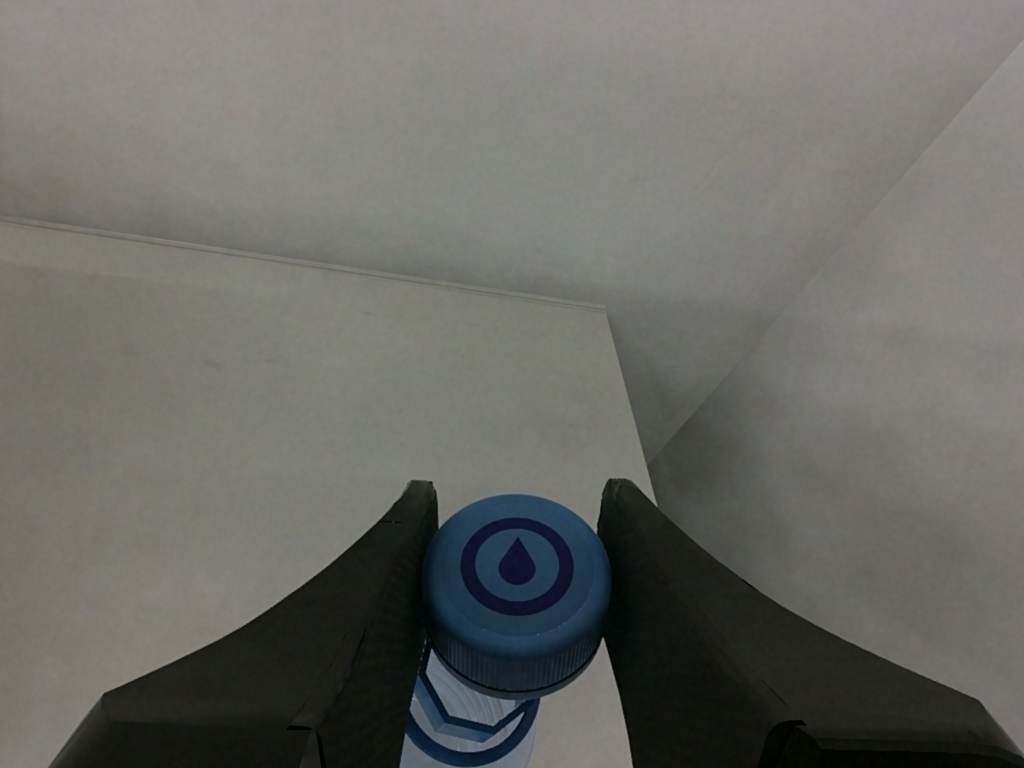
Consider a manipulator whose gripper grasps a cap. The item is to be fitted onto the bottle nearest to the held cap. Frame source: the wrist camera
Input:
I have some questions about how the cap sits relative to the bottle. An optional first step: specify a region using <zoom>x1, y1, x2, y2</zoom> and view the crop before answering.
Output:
<zoom>280, 368, 680, 768</zoom>
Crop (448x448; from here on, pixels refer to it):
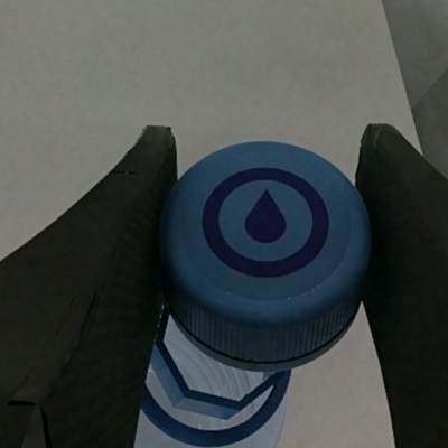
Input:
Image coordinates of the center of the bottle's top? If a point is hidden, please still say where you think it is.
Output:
(225,329)
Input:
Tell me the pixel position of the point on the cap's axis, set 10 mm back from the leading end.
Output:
(264,231)
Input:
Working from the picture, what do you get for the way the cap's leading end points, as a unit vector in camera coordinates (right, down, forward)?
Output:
[-0.02, 0.77, 0.63]
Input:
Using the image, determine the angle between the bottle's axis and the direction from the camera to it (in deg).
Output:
19
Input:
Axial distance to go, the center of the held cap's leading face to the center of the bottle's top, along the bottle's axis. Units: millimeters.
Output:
22.9 mm
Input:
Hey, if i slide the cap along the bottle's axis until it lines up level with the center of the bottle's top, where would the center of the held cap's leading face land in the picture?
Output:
(227,309)
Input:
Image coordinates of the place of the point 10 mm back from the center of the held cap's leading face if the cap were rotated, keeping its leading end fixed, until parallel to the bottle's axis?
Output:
(282,245)
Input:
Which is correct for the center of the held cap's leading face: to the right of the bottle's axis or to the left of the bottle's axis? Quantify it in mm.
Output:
0.2 mm right
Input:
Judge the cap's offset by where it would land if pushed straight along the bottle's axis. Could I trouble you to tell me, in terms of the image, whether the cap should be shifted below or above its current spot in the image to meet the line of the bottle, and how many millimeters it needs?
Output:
Below, 3.3 mm
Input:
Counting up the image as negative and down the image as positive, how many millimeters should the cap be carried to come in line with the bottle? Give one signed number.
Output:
+3.3 mm
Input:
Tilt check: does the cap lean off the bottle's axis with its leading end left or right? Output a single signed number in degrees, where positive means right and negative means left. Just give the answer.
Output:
14
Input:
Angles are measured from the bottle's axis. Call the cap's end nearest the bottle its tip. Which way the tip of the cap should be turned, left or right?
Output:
It should be turned to the left.
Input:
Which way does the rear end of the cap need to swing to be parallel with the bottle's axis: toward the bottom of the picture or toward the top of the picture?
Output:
Down
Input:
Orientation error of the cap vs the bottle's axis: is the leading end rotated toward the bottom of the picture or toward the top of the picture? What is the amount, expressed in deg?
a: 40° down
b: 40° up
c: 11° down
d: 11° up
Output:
c
